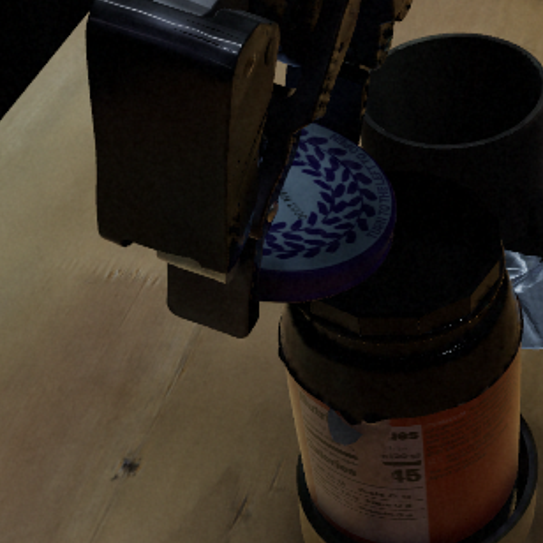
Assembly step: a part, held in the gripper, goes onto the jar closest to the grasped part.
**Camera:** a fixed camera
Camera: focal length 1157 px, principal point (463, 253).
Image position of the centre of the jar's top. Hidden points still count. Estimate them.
(394, 240)
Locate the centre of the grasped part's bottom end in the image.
(269, 213)
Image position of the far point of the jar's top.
(381, 170)
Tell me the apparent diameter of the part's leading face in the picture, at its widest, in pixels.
255 px
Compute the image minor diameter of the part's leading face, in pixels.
166 px
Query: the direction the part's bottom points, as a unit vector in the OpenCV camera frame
[-0.24, 0.72, 0.66]
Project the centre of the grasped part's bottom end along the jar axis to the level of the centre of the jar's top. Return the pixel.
(277, 255)
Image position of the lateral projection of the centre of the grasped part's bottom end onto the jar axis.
(391, 197)
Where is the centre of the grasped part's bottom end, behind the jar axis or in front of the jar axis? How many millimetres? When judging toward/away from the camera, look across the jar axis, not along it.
0 mm
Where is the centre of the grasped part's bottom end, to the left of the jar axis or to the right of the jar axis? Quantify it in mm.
Left, 32 mm
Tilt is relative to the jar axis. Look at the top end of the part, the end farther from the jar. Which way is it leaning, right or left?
Right
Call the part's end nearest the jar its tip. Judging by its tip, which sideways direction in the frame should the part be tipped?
Right
